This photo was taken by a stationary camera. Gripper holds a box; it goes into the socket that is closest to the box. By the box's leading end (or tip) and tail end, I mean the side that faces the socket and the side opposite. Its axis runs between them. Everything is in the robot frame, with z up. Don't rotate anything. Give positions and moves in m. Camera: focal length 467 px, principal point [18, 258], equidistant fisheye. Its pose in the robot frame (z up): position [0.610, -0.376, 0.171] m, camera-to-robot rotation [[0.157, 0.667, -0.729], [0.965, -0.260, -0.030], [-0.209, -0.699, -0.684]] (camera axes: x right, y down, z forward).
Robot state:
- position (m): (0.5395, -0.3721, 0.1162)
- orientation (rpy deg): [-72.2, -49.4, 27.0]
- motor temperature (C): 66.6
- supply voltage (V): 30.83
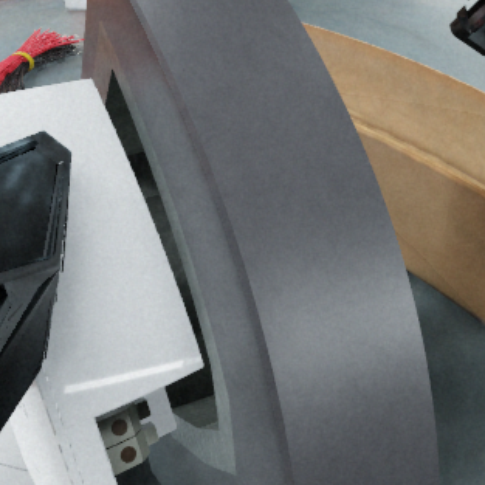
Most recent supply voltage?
30.83 V
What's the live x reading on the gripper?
0.5395 m
